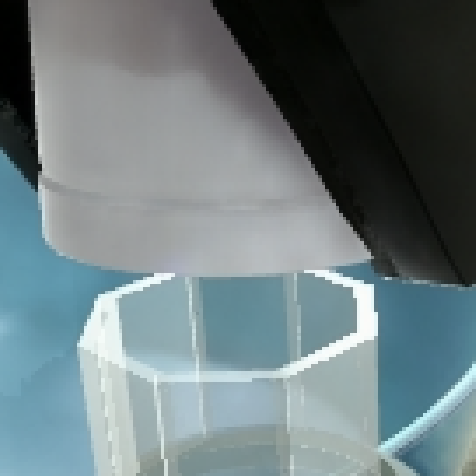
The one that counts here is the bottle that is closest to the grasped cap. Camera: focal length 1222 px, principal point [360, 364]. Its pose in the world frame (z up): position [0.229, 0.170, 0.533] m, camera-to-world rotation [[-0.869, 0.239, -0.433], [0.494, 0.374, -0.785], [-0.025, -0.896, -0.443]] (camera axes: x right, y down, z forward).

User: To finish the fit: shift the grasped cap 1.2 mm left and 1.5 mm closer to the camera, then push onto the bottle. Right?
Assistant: No. Tilt the grasped cap's upper end 6 deg closer to the camera, pivoting on its leading end. Then make that move, and guide it straight on.
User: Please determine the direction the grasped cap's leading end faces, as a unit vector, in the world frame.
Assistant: [0.07, 0.09, -0.99]
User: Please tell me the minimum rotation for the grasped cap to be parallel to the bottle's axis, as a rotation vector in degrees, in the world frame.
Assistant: [-5, 4, 0]
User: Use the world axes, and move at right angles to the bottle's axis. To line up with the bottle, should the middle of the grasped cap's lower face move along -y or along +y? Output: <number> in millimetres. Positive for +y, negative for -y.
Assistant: 1.0
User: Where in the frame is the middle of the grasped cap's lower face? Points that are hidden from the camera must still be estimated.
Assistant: [240, 226]
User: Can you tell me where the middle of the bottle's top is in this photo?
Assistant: [231, 313]
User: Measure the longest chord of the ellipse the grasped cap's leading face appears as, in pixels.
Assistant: 387 px
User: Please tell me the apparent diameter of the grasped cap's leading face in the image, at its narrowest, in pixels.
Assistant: 90 px
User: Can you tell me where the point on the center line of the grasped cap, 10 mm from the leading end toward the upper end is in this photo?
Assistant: [235, 93]
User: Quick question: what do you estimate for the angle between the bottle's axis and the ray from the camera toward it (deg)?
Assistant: 66 deg
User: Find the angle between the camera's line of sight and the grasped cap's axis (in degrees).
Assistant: 77 deg
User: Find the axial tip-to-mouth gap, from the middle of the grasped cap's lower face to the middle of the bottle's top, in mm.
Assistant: 6.5 mm
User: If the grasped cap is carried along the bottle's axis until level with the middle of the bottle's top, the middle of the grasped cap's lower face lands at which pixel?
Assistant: [246, 304]
